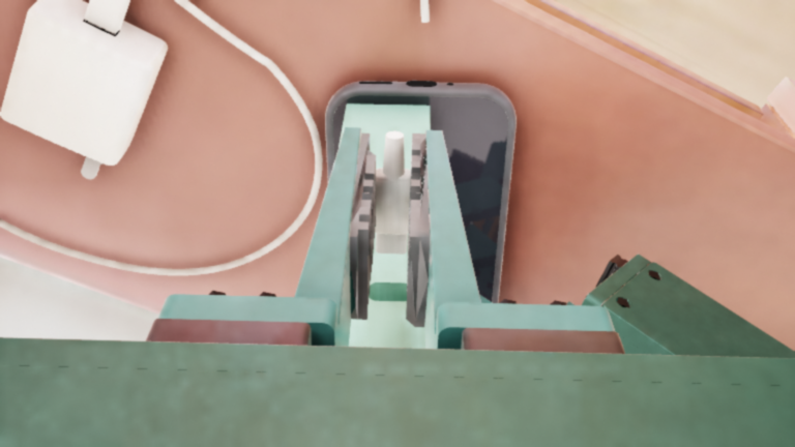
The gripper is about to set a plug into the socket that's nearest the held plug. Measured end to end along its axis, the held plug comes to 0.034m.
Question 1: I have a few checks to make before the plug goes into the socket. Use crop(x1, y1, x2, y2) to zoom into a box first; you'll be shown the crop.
crop(200, 90, 530, 420)
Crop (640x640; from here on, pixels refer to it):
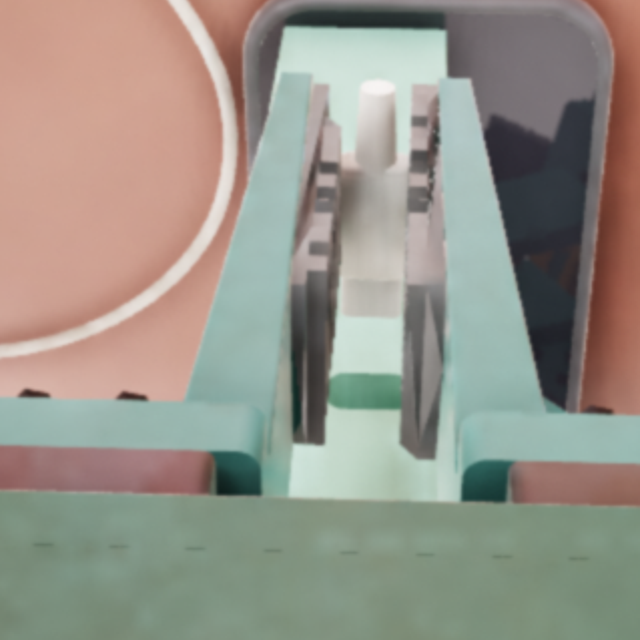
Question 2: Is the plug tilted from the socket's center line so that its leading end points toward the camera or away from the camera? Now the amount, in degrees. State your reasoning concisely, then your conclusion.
Leading end at (371, 313)
30 mm back along its center line: (377, 117)
If it were straight, that would be at (371, 123)
The difference has a component of 6.3 px away from the camera
At about 3.97 px/mm, that's 6.3 / 3.97 = 1.6 mm
Its back end leans asin(1.6 / 30) = 3° that way, so its leading end points toward the camera
Final answer: toward, 3 deg
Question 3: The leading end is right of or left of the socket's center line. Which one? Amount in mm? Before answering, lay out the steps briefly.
Leading end at (371, 313), socket at (369, 391)
Gap along the axis ≈ 21.1 mm
Pushed straight in, it lands at (370, 429)
Its miss has a component of 0.9 px right
Scale that way ≈ 6.77 px/mm
Offset = 0.9 / 6.77 = 0.1 mm
Final answer: right, 0.1 mm
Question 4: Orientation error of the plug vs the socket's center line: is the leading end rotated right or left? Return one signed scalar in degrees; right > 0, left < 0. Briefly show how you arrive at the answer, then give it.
Leading end at (371, 313)
30 mm back along its center line: (377, 117)
If it were straight, that would be at (371, 123)
The difference has a component of 5.4 px right
At about 7.92 px/mm, that's 5.4 / 7.92 = 0.7 mm
Its back end leans asin(0.7 / 30) = 1° that way, so its leading end points left
Final answer: -1
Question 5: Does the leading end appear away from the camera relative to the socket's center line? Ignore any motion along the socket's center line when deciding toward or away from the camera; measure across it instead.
no
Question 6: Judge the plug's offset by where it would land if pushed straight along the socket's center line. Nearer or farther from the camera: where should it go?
farther
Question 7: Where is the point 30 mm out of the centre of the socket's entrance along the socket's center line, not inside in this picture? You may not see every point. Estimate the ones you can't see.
(370, 225)
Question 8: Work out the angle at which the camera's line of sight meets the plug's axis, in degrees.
56 deg
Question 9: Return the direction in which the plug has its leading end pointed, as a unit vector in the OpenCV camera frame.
[-0.03, 0.85, 0.53]
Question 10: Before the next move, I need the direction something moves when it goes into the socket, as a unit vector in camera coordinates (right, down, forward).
[-0.01, 0.82, 0.58]
